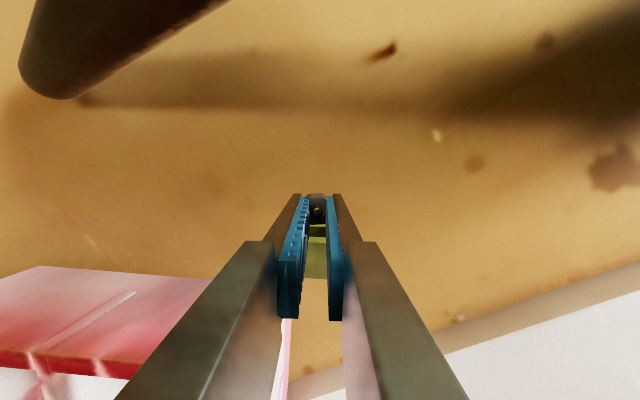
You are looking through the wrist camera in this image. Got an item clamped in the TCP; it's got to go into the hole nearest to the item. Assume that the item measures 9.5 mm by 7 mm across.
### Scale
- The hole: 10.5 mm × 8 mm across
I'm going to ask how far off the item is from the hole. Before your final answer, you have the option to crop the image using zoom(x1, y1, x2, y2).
zoom(290, 170, 400, 280)
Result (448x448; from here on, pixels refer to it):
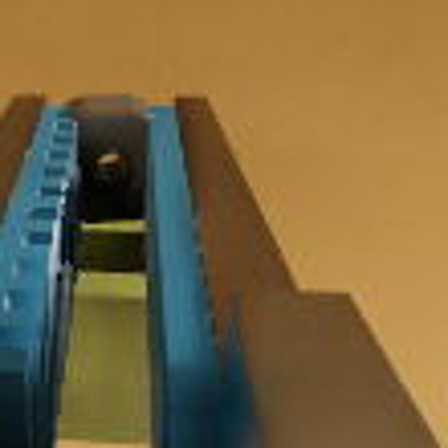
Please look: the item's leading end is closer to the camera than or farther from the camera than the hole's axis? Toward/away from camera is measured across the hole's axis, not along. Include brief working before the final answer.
Leading end at (109, 210), hole at (106, 250)
Gap along the axis ≈ 11.8 mm
Pushed straight in, it lands at (107, 288)
Its miss has a component of 37.4 px closer to the camera
Scale that way ≈ 5.69 px/mm
Offset = 37.4 / 5.69 = 6.6 mm
Answer: closer
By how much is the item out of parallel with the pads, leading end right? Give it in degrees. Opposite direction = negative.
0
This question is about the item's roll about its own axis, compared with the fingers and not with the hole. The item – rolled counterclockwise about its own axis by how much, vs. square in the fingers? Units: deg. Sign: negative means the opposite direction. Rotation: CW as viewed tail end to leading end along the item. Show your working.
Across its leading end, its midline runs from (68, 212) to (149, 208)
Square in the fingers, that would run from (68, 210) to (150, 210)
So it's rolled about 8° counterclockwise
Answer: +8
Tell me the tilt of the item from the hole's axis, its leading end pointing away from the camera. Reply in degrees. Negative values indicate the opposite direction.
-13
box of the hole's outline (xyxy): [61, 227, 148, 274]
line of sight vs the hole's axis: 48°
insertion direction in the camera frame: [-0.03, 0.84, 0.54]
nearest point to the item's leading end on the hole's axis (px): (108, 175)
